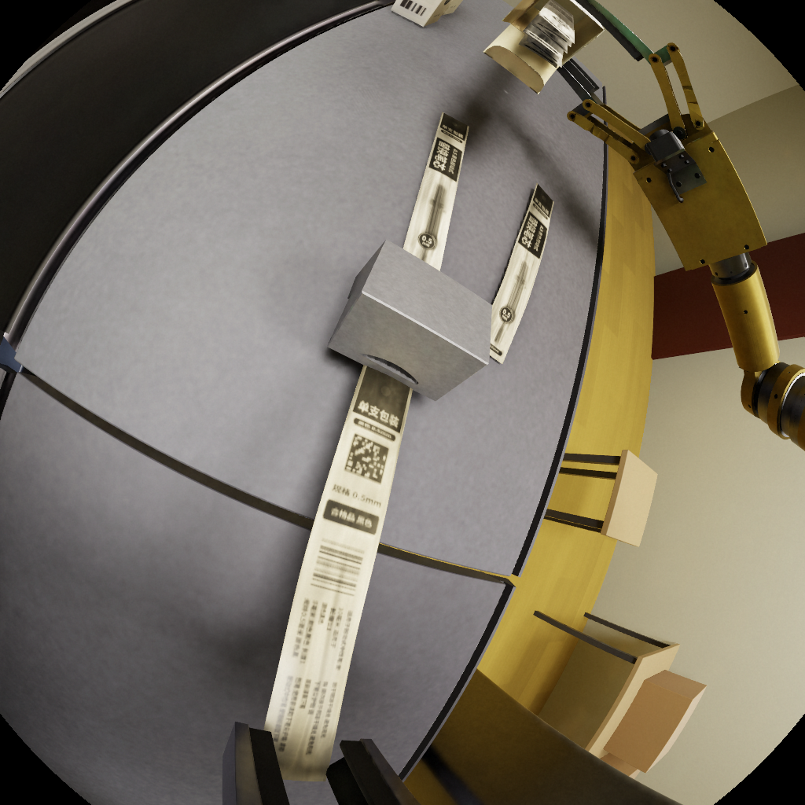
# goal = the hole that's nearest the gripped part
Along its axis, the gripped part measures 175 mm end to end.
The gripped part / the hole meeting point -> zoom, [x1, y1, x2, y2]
[210, 280, 510, 580]
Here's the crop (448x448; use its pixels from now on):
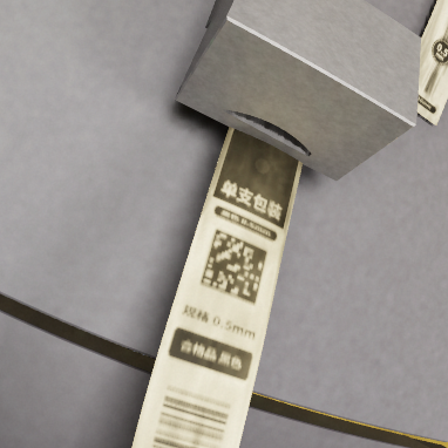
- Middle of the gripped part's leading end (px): (267, 144)
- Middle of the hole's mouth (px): (270, 129)
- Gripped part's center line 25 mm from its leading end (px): (249, 212)
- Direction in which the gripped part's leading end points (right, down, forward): [0.19, -0.81, 0.55]
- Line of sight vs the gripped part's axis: 53°
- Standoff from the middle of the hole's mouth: 1.1 mm
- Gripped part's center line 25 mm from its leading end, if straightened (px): (248, 213)
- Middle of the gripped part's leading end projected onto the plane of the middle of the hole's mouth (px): (268, 141)
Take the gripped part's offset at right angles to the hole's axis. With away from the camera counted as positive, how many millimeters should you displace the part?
-6.3 mm
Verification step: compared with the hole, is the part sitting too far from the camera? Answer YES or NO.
YES
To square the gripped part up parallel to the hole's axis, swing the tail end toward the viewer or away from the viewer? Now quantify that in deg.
Away, 1°
